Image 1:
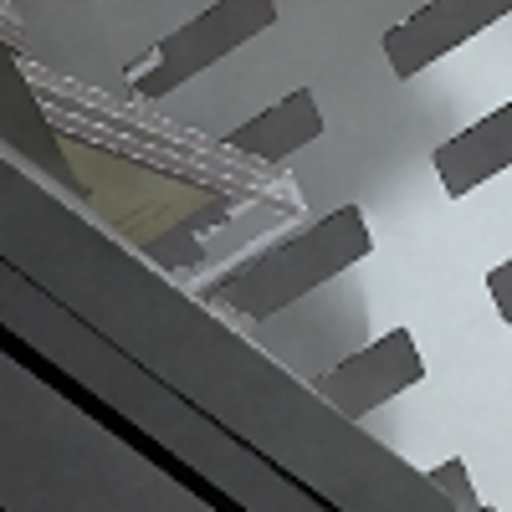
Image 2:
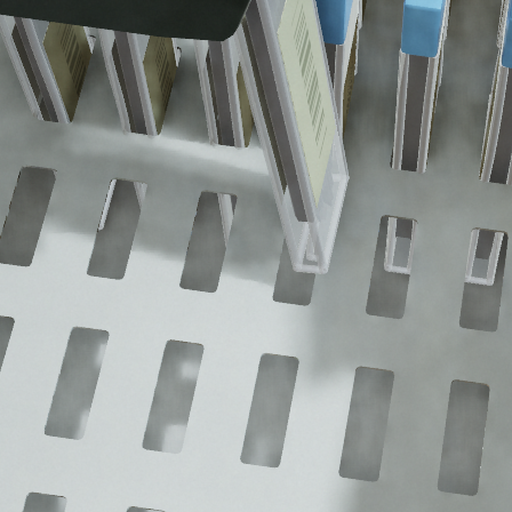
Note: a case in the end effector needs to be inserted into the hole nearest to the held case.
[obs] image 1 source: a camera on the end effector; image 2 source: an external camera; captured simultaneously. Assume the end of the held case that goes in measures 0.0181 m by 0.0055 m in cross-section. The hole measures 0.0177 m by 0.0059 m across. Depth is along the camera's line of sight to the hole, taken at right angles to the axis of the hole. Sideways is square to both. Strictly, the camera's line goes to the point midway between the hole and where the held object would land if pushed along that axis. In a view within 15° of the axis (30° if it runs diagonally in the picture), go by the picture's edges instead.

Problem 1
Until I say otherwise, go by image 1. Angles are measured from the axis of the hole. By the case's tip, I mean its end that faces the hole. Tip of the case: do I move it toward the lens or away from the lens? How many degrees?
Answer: Toward the lens, 5°
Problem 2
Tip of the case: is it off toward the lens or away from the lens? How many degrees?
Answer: Away from the lens, 5°
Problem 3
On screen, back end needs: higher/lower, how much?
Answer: Higher, 6°
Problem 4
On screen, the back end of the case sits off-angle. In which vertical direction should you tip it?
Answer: Up
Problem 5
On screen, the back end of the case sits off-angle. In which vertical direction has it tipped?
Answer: Down
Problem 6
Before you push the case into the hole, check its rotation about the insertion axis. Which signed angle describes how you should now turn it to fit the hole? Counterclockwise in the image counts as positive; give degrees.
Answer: +2°
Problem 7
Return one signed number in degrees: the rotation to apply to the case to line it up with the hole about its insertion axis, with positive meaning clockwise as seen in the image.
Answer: -2
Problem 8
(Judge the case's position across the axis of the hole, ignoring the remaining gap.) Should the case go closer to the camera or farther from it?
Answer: Closer
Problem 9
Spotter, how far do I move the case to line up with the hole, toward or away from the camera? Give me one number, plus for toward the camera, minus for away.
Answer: +4 mm
